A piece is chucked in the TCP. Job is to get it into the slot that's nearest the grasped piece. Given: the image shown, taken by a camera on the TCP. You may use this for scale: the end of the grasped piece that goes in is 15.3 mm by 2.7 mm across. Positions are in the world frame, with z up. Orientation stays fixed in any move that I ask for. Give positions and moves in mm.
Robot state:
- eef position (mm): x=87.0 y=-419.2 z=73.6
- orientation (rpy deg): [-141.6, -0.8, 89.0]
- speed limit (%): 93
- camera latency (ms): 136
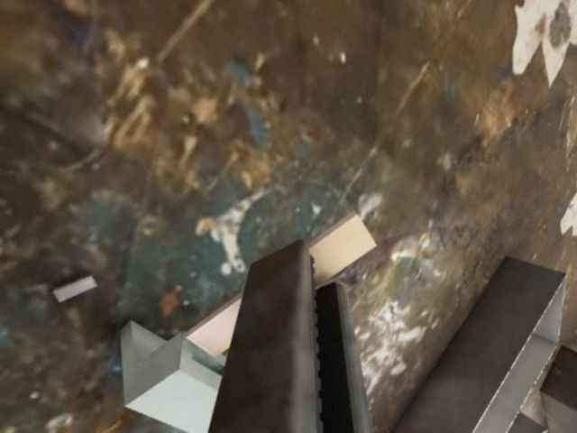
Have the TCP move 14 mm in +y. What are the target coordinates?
x=87.0 y=-405.2 z=73.6
